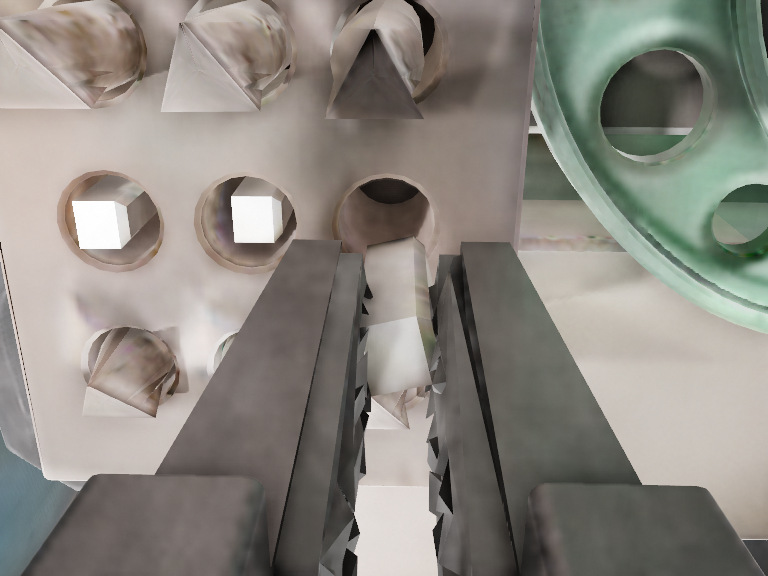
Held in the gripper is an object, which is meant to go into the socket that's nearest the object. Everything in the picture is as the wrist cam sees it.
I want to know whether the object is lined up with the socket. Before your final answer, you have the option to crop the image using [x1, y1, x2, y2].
[230, 160, 550, 480]
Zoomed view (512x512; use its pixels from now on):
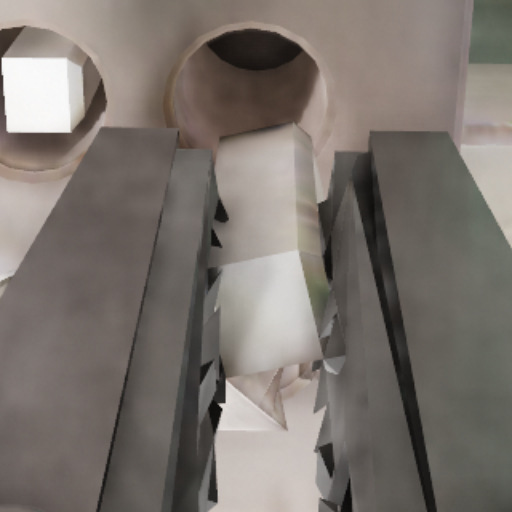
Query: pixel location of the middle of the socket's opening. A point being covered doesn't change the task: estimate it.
[250, 105]
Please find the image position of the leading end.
[273, 169]
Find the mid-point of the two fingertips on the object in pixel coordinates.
[270, 263]
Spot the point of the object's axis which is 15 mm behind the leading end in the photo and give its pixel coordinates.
[271, 250]
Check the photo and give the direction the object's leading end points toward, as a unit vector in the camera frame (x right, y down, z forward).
[0.03, -0.33, 0.94]
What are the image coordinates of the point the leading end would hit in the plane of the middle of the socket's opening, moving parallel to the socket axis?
[274, 111]
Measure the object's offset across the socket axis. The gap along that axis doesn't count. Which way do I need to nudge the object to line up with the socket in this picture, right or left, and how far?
Left, 1.8 mm
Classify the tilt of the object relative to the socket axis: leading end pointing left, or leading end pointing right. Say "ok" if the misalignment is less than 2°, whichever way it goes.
ok
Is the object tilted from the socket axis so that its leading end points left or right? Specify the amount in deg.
0°
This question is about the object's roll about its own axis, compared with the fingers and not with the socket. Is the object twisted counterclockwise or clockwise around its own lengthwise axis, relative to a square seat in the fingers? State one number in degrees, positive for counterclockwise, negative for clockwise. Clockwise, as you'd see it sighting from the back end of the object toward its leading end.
+14
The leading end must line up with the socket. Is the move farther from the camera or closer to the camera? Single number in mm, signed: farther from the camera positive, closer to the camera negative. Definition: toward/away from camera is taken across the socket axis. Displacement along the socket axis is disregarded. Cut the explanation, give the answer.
-0.4
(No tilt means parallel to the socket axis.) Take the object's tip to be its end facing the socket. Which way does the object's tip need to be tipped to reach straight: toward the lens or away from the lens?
Toward the lens, by 4°.
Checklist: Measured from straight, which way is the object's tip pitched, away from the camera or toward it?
The tip is pitched 4° away from the camera.
